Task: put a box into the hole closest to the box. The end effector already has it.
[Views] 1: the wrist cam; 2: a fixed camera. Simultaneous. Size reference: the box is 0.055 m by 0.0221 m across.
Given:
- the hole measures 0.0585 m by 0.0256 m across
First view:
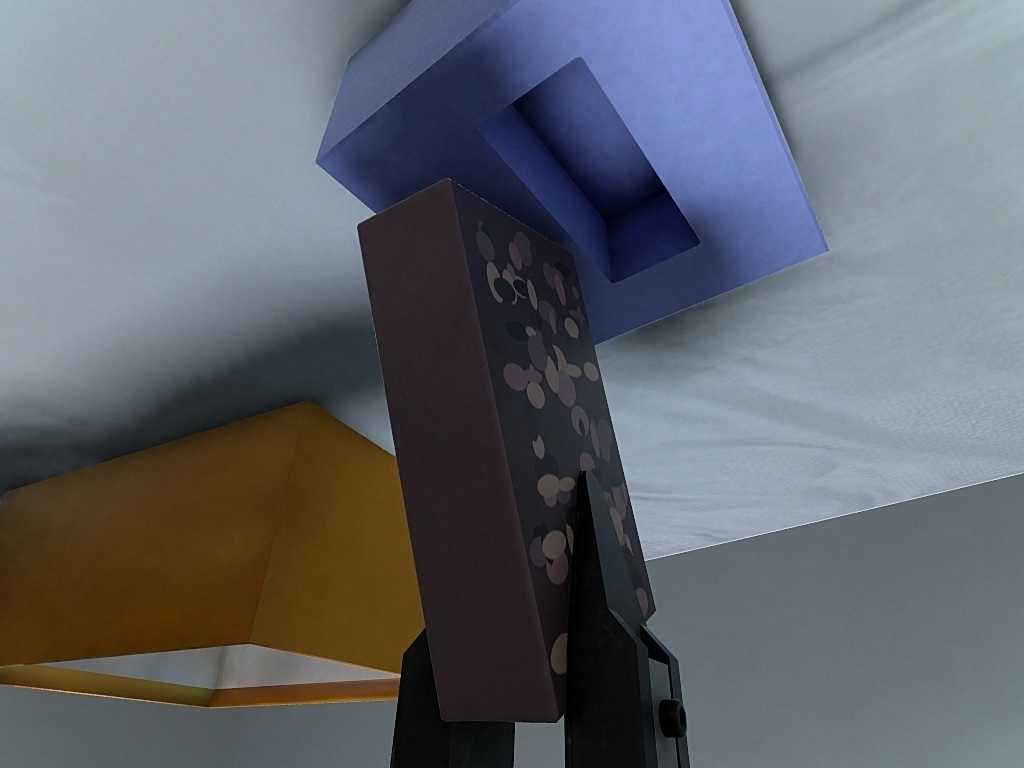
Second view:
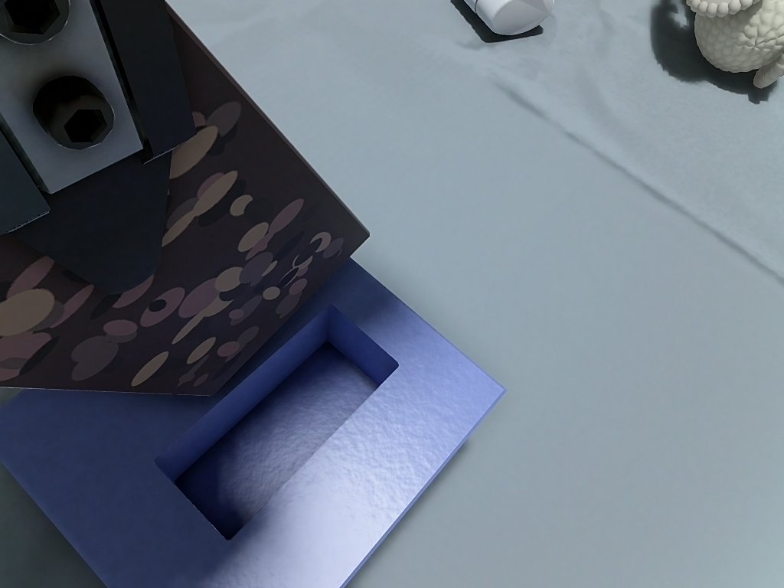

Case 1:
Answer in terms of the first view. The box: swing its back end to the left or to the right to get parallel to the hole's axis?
left

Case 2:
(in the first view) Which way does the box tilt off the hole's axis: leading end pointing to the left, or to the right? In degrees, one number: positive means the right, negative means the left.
-12

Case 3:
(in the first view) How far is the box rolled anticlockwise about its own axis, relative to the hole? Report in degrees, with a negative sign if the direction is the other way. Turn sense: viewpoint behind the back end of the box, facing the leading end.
-5

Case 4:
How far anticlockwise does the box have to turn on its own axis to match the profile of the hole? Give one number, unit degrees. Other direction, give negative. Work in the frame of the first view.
5

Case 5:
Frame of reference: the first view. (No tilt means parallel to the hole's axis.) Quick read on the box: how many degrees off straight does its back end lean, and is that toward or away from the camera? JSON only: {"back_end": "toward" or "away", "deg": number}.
{"back_end": "away", "deg": 25}

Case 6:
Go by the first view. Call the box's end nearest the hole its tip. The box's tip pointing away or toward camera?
toward

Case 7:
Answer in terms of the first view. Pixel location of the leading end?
(479,239)

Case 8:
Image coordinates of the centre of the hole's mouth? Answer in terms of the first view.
(599,191)

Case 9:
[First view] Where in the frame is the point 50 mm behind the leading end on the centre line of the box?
(525,463)

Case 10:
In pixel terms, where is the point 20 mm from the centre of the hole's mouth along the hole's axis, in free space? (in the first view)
(605,252)

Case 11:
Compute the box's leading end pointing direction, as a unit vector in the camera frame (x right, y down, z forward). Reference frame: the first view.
[-0.20, -0.97, 0.16]

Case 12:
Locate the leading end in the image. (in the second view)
(264,285)

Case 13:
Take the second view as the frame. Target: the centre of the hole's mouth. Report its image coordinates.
(285,409)

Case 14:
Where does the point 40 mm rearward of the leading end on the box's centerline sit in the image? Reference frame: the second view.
(167,240)

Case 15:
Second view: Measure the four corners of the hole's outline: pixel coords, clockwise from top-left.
(152,461), (330,303), (400,364), (227,542)

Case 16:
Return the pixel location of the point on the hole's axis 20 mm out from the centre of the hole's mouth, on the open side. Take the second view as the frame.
(282,381)

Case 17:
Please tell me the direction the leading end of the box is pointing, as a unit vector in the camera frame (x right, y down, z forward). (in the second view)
[0.22, 0.19, 0.96]

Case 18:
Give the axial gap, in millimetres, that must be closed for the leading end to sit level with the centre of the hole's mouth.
14.9 mm

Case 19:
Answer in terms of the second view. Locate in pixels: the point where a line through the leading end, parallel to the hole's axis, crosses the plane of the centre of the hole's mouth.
(267,312)

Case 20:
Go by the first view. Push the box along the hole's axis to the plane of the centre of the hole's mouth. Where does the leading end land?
(482,195)

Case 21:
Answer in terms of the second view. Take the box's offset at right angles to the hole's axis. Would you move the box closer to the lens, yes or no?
Yes
